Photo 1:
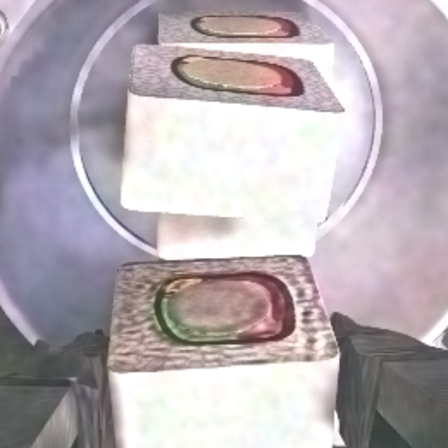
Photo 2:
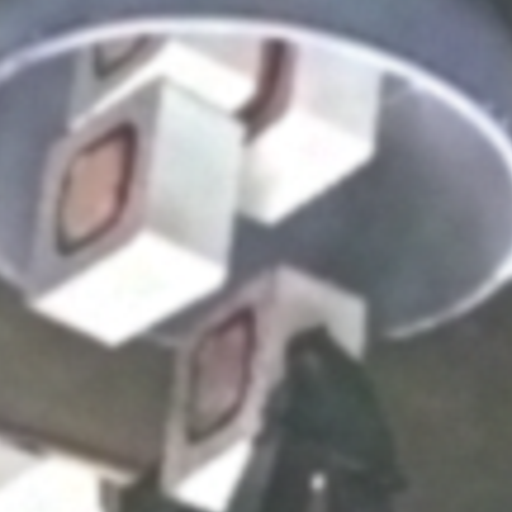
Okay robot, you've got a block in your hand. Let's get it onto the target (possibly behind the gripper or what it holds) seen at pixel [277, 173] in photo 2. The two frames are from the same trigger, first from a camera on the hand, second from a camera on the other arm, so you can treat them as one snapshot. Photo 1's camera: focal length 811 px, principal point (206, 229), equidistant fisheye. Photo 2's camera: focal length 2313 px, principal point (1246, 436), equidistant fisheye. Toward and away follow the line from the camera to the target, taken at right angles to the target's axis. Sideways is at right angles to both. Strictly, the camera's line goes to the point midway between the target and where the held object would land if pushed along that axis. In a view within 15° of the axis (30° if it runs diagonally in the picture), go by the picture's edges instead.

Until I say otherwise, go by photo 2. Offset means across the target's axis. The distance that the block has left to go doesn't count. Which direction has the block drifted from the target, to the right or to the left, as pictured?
It has drifted to the right.
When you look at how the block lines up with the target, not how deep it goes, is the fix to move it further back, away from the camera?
No
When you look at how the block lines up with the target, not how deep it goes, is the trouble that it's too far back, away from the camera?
Yes
